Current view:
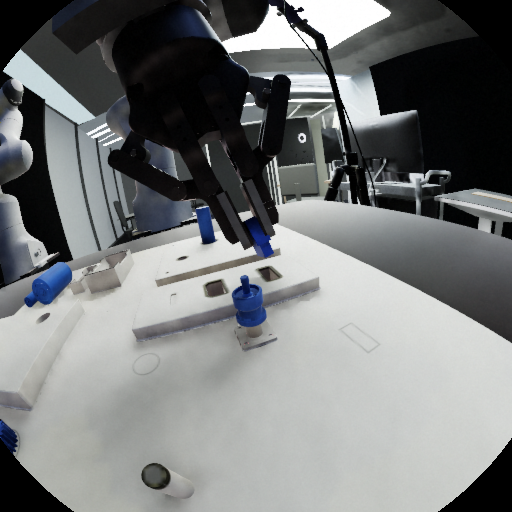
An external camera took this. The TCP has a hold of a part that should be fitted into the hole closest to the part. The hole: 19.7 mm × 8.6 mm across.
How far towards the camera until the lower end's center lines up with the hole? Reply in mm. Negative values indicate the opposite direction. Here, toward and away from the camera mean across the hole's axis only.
0.3
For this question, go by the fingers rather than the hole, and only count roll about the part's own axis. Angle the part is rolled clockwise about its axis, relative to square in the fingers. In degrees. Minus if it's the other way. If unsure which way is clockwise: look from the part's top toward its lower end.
-11
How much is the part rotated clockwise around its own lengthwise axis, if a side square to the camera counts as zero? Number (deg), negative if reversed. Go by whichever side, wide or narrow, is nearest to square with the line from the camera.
-14
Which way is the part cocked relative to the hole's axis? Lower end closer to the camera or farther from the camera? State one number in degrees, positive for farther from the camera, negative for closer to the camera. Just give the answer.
-9
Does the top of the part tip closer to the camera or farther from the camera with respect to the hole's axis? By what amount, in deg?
9° farther
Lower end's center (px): x=265, y=254
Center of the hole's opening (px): x=268, y=273
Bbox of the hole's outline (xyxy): [257, 266, 279, 280]
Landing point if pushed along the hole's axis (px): x=268, y=273
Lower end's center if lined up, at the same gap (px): x=265, y=254
